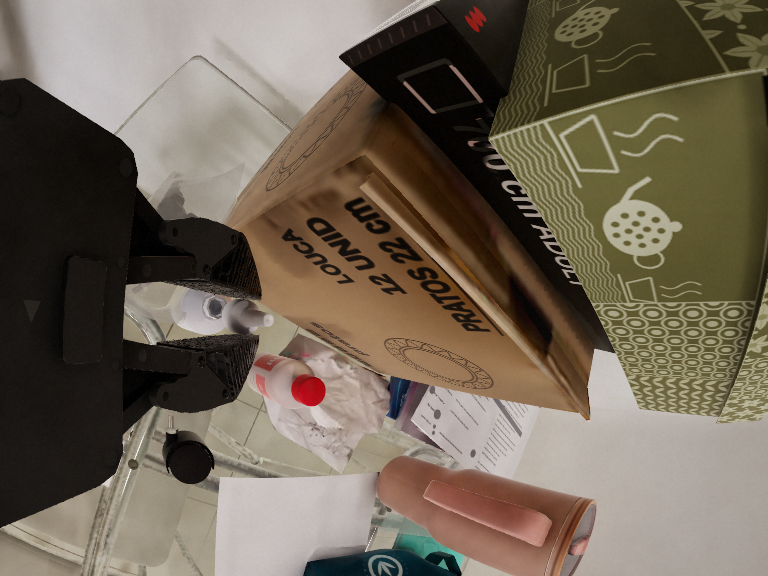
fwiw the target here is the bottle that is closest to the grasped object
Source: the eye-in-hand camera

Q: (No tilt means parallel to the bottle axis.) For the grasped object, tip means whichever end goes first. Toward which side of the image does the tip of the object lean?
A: Left
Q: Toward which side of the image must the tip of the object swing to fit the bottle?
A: Right
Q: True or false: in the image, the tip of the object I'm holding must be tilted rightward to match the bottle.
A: True
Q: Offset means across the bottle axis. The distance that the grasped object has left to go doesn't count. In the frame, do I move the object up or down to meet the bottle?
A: up
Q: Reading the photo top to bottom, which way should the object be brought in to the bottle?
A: Toward the top
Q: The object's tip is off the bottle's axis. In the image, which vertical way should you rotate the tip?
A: Down
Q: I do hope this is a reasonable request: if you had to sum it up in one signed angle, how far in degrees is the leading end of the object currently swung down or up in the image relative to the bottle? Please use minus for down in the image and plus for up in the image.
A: +2°
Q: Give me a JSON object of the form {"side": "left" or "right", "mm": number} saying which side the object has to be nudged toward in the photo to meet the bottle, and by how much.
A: {"side": "left", "mm": 6}
